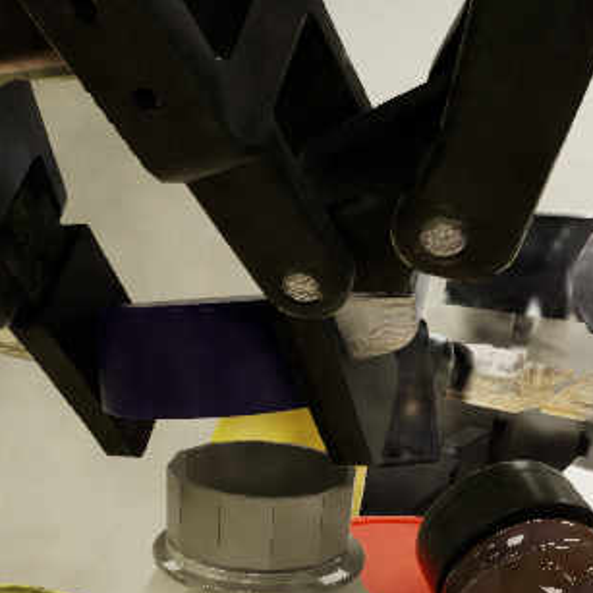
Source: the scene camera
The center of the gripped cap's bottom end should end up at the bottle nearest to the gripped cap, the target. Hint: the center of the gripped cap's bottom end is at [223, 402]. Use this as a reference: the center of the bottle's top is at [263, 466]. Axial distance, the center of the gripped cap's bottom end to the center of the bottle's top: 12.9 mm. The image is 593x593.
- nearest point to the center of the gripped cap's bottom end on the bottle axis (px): [267, 397]
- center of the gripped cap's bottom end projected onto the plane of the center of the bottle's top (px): [220, 473]
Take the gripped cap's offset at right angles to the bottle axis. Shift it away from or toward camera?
Away
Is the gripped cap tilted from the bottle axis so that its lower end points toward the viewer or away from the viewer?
toward
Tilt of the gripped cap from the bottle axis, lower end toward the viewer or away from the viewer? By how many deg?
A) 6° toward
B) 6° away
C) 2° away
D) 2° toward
A
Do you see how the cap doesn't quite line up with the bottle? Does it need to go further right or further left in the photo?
It needs to go further right.
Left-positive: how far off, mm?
8 mm
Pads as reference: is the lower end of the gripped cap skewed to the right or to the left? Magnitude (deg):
0°
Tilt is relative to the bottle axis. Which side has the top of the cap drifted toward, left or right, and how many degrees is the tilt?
Left, 6°
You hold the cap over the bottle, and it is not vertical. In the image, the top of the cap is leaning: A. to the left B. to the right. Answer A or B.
A
